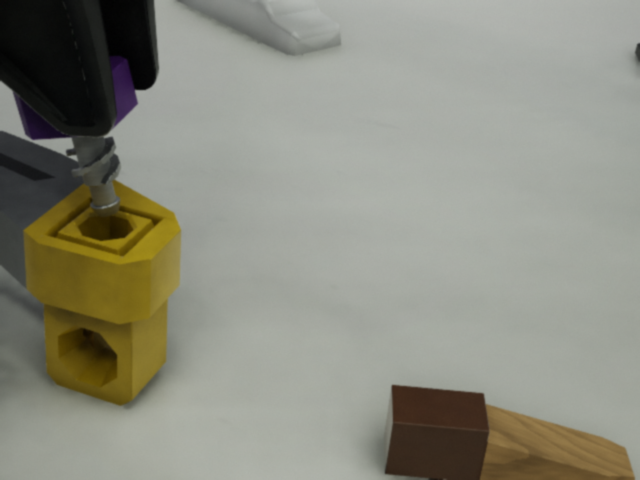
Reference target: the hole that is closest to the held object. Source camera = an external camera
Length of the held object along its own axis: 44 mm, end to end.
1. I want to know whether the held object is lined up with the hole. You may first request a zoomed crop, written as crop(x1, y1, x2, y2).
crop(30, 80, 210, 260)
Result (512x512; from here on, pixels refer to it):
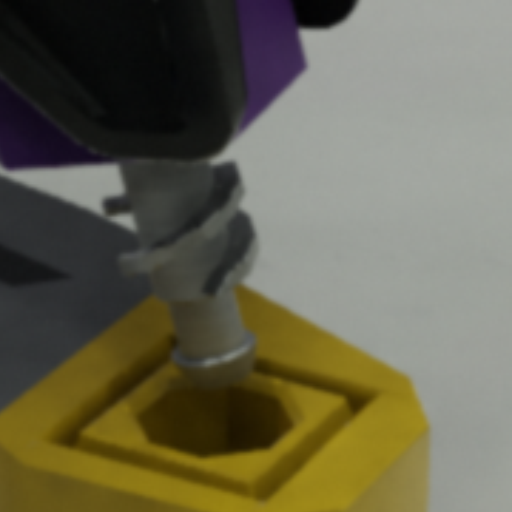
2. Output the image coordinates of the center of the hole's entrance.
x=215, y=413
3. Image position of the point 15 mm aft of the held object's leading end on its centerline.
x=176, y=209
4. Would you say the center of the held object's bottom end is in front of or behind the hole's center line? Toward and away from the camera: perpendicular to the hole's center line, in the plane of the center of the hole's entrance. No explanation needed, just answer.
Behind
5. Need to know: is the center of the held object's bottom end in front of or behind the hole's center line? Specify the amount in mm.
Behind, 2.7 mm
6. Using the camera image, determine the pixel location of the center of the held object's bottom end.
x=222, y=377
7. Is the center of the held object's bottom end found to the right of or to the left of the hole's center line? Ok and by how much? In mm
Right, 0.6 mm
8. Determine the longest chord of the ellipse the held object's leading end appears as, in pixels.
77 px
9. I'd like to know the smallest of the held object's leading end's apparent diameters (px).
29 px
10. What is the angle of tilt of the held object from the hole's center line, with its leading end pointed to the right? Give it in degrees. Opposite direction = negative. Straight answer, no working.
13.3
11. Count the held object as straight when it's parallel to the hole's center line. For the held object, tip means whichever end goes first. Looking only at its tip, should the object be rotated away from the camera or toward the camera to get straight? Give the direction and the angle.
Away from the camera, 5.8°
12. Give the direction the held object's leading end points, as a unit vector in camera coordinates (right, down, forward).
[0.15, 0.88, 0.45]
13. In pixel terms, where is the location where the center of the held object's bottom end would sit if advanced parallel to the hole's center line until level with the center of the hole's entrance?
x=222, y=397
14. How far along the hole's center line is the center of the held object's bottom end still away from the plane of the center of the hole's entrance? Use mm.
1.8 mm
